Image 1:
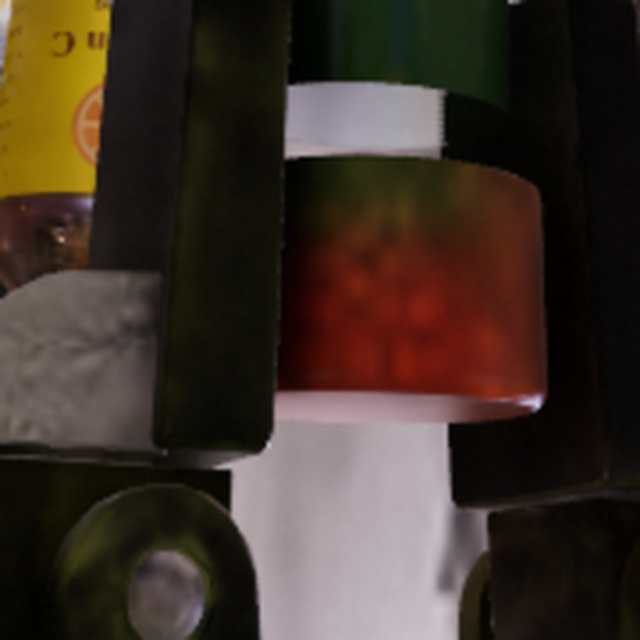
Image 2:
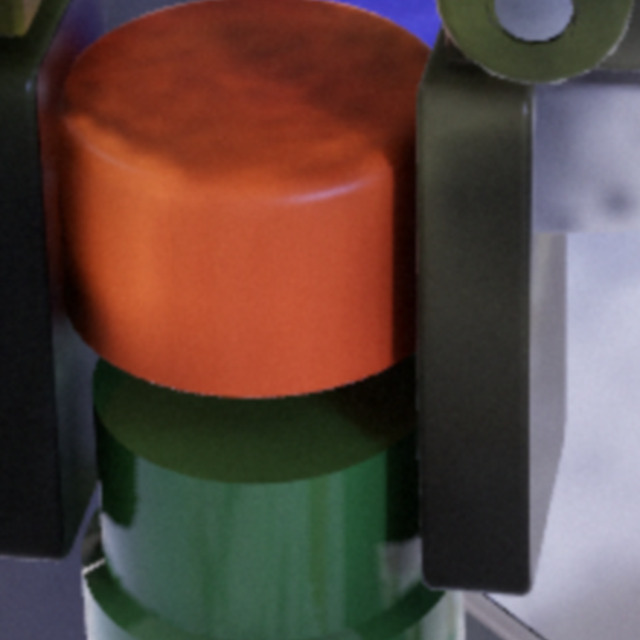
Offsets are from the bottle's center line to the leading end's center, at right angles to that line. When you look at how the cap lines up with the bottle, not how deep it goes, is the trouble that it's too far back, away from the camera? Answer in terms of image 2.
Yes

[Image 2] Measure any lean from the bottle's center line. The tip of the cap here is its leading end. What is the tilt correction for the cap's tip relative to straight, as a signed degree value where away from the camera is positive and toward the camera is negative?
+2°
